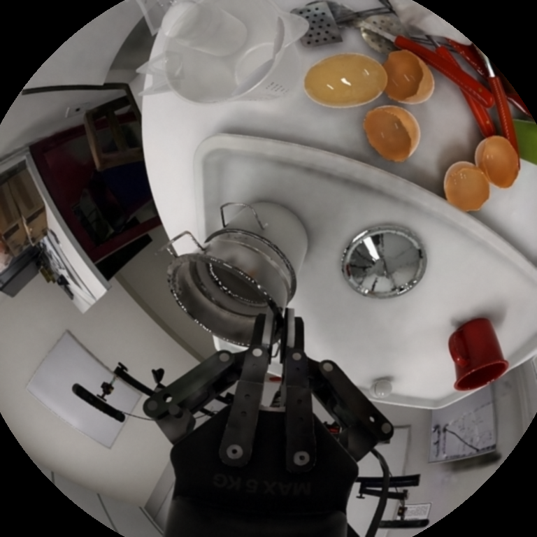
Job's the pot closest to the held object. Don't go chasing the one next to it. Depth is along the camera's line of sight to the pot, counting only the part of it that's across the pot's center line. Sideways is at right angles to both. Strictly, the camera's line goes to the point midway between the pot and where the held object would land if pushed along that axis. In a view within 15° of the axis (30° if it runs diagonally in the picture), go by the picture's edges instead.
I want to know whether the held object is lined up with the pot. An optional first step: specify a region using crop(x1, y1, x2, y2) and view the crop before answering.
crop(170, 170, 380, 380)
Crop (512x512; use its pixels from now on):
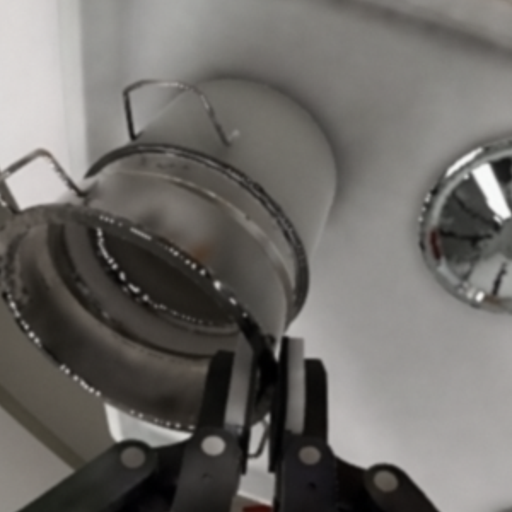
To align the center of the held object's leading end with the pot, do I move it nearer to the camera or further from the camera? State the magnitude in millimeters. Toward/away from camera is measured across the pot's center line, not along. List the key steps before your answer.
Leading end at [185, 250], pot at [183, 258]
Gap along the axis ≈ 3.5 mm
Pushed straight in, it lands at [189, 244]
Its miss has a component of 15.1 px nearer to the camera
Scale that way ≈ 1.81 px/mm
Offset = 15.1 / 1.81 = 8.3 mm
So: 8.3 mm further
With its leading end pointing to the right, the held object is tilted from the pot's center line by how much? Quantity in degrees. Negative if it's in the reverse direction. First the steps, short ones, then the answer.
Leading end at [185, 250]
30 mm back along its center line: [147, 308]
If it were straight, that would be at [148, 309]
The difference has a component of 1.4 px to the left
At about 3.12 px/mm, that's 1.4 / 3.12 = 0.4 mm
Its back end leans asin(0.4 / 30) = 1° that way, so its leading end points to the right
So: 1
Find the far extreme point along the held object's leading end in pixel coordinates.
[151, 304]
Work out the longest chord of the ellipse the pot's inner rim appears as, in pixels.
238
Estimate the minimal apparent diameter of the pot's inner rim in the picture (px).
159
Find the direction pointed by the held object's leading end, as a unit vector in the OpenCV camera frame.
[0.34, -0.61, 0.72]
